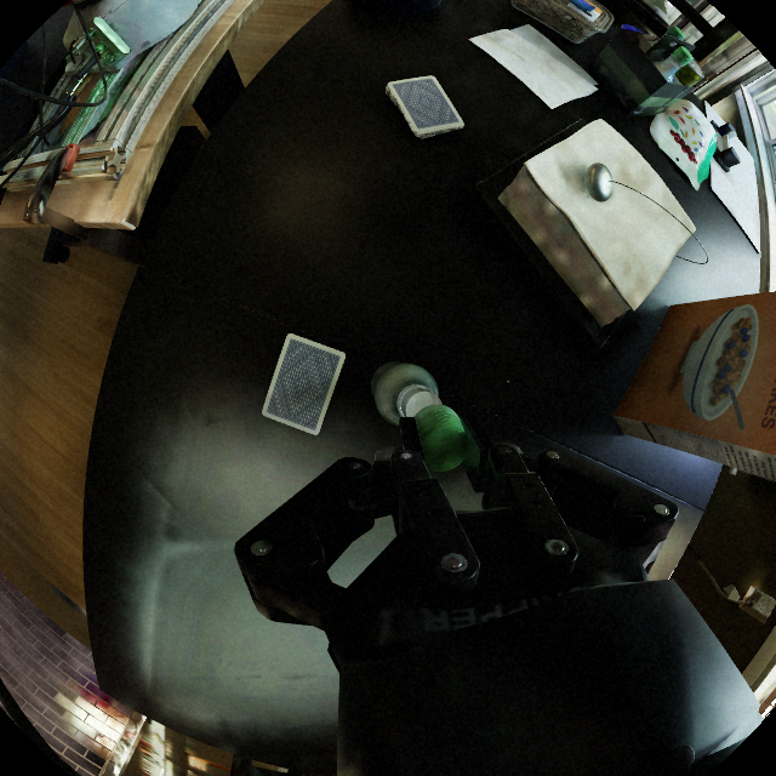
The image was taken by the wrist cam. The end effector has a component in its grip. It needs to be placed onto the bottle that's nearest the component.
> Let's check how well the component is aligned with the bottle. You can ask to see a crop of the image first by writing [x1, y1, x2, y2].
[380, 350, 510, 480]
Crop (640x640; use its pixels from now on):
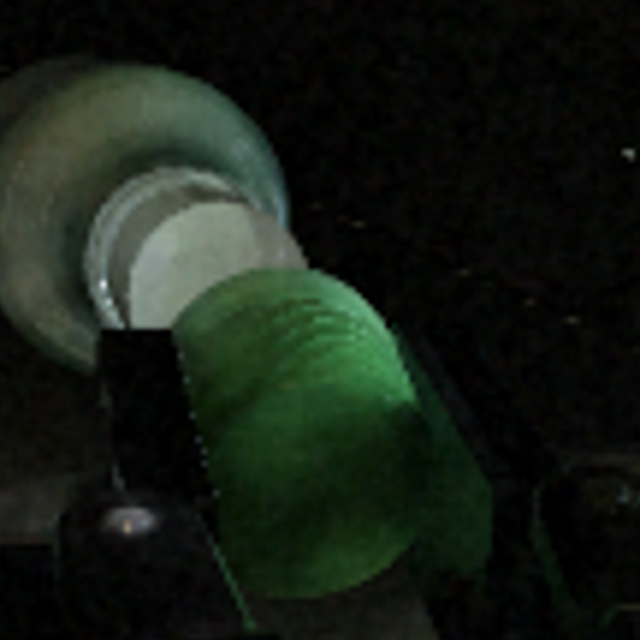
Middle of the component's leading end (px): (271, 374)
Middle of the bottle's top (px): (219, 295)
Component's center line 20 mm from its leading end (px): (305, 480)
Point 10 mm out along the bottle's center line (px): (237, 309)
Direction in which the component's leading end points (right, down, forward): [-0.04, -0.40, 0.92]
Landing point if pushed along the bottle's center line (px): (243, 347)
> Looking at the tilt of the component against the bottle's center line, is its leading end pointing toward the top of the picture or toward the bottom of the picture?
Up
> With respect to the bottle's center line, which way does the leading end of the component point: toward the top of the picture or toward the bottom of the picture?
Up
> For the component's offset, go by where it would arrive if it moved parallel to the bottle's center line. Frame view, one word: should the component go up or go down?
up
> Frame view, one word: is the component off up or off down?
down
